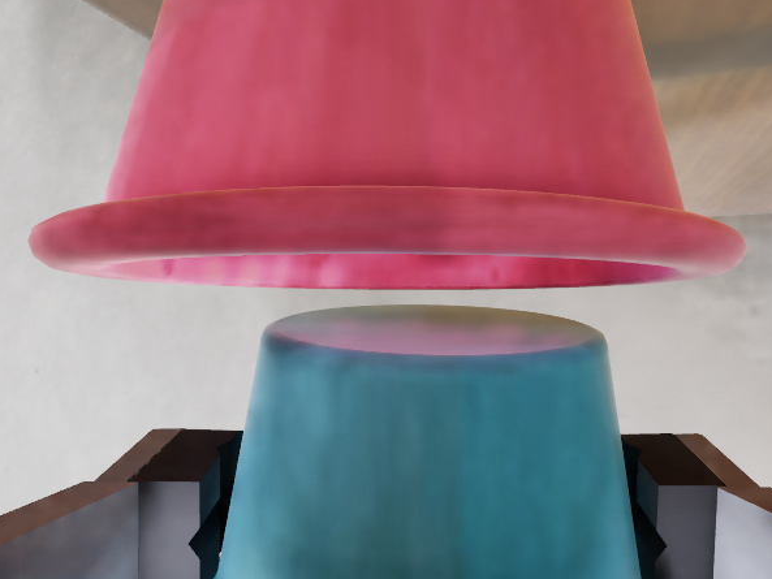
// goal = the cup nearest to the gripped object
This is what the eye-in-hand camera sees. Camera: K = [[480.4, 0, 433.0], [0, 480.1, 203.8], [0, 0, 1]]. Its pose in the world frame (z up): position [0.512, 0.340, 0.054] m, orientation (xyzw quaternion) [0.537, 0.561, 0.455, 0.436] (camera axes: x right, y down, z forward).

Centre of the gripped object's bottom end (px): (434, 321)
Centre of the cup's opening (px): (402, 280)
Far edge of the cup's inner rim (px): (408, 288)
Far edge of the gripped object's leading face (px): (431, 303)
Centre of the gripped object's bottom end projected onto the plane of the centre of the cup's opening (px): (434, 288)
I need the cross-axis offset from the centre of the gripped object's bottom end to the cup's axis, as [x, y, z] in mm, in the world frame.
[-26.6, -5.1, 0.0]
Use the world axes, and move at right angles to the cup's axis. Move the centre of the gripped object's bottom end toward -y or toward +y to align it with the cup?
-y
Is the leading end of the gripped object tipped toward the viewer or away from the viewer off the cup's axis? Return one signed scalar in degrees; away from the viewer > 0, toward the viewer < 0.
-6.4
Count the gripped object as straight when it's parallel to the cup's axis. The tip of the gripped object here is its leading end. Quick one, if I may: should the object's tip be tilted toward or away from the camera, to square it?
Away
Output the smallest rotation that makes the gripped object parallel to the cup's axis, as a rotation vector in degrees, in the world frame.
[-1, -6, 0]
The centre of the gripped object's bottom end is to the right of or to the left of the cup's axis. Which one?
Right
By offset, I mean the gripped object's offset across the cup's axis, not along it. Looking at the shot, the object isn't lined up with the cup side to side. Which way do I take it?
Left
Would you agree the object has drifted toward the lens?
No
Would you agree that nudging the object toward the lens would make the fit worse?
No
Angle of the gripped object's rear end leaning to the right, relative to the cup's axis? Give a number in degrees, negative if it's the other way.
-1.1
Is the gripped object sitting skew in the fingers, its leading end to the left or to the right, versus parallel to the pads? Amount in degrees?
Right, 0.2°
